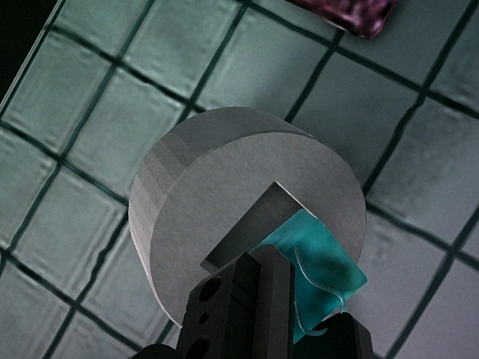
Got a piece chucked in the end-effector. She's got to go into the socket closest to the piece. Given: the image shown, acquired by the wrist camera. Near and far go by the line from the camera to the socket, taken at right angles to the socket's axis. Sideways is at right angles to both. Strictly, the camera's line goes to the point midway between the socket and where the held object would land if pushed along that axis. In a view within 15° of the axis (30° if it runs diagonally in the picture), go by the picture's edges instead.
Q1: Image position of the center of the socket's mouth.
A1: [264, 245]
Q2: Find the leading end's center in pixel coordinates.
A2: [281, 265]
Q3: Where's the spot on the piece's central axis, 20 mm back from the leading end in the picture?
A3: [307, 293]
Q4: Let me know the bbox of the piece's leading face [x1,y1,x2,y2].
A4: [220, 206, 339, 322]
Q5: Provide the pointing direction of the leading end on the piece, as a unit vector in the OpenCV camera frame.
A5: [-0.23, -0.19, 0.95]
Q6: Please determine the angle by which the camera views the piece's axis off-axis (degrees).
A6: 27°
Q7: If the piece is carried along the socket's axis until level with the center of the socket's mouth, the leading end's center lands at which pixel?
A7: [268, 250]
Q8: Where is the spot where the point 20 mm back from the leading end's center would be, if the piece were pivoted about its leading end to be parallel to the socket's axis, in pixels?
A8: [315, 303]
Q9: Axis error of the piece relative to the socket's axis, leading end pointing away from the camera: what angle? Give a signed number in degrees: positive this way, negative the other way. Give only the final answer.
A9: +10
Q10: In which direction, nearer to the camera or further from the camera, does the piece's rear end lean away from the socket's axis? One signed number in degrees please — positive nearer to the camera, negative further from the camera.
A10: +10
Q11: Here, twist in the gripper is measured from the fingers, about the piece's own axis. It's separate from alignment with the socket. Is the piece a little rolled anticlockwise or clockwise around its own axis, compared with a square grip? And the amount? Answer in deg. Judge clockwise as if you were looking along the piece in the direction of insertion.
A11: Clockwise, 9°
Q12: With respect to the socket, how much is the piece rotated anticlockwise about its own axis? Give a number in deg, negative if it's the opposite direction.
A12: -10
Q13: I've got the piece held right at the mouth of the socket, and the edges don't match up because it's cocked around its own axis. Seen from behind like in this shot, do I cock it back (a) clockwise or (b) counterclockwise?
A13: b
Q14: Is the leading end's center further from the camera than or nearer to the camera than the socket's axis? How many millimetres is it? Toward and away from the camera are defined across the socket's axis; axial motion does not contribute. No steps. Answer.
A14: Further, 2 mm
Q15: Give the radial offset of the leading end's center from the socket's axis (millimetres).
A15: 2 mm
